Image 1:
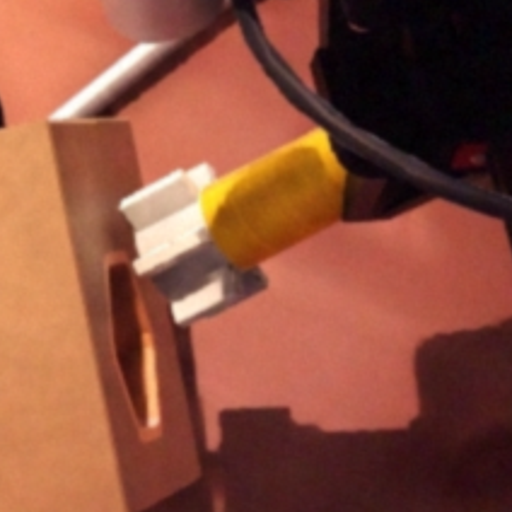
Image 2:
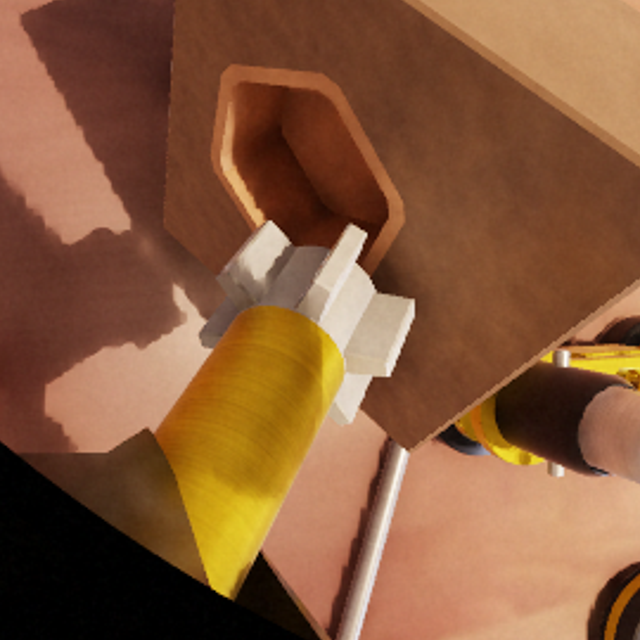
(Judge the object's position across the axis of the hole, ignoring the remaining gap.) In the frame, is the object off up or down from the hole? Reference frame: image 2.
down
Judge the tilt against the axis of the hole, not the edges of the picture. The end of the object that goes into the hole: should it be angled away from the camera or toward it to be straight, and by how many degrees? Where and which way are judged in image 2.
Toward the camera, 16°
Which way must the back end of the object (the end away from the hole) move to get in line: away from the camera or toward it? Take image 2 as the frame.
Away from the camera
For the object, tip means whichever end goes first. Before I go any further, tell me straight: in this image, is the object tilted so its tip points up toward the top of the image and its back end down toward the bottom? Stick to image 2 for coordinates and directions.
Yes
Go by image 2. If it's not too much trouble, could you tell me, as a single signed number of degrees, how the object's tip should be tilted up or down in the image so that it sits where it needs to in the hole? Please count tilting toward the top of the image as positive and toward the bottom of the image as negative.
-10°
